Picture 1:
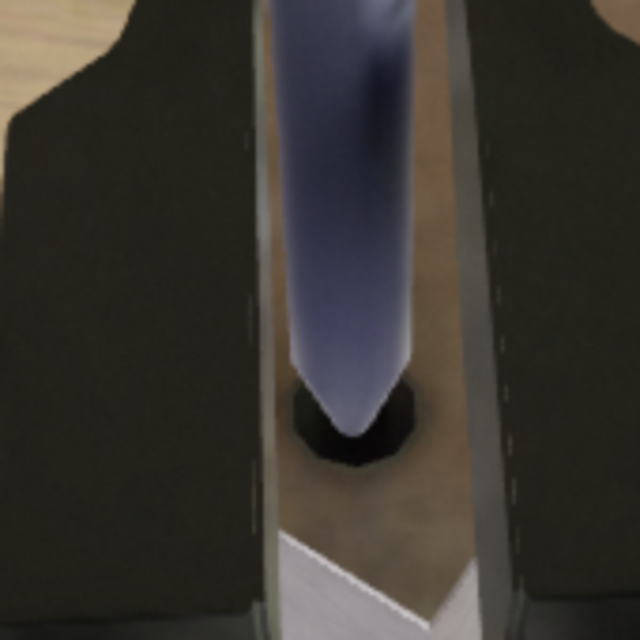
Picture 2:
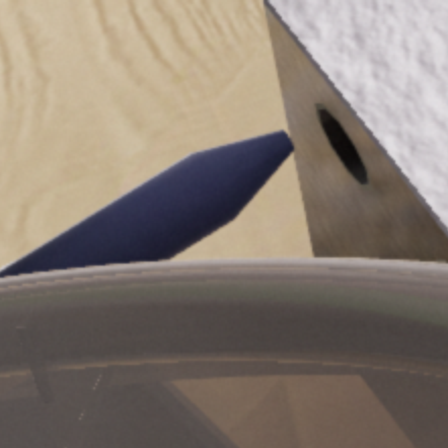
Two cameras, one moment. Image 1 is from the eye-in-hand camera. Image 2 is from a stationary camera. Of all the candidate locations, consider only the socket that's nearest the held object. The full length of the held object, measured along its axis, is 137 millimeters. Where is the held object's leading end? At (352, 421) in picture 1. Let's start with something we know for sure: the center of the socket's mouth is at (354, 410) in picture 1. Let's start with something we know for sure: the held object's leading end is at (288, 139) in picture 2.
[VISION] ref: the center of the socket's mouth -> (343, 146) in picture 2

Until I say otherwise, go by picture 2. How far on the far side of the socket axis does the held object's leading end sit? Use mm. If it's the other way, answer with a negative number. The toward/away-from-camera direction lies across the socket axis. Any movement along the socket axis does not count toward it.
-2.6

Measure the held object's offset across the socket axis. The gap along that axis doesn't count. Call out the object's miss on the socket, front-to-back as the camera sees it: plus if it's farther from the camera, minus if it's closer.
-2.6 mm

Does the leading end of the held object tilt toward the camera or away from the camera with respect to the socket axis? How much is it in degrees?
0 degrees

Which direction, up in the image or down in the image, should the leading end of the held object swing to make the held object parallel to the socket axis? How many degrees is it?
0 degrees
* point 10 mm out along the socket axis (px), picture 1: (353, 352)
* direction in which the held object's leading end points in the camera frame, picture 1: [0.02, 0.73, 0.68]
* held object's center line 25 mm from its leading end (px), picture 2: (135, 233)
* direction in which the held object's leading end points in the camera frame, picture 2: [0.84, -0.52, 0.15]
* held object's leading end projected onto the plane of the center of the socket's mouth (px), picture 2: (328, 114)
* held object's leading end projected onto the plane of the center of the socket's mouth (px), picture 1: (353, 459)
